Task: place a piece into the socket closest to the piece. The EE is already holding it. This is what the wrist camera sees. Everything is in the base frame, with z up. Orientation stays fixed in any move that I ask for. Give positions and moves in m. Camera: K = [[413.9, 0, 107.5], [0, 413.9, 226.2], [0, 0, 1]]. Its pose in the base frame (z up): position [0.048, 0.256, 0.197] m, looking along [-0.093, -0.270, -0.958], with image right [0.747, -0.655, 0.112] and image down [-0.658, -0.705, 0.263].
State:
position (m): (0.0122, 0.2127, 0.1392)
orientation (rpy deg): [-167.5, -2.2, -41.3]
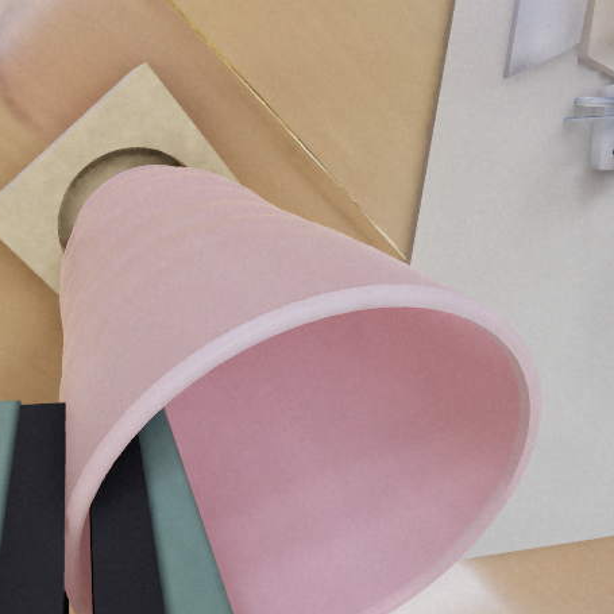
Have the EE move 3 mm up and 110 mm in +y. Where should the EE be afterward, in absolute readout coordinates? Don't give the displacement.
(0.0122, 0.3227, 0.1422)

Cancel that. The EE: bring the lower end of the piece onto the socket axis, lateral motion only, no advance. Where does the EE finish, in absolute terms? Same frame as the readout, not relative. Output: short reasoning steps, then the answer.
Now at (0.0122, 0.2127, 0.1392)
Move by (-0.0005, 0.0029, 0.0000)
x: 0.0122 - 0.0005 = 0.0117
y: 0.2127 + 0.0029 = 0.2156
z: 0.1392 + 0.0000 = 0.1392
Answer: (0.0117, 0.2156, 0.1392)

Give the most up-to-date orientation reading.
[-167.5, -2.2, -41.3]
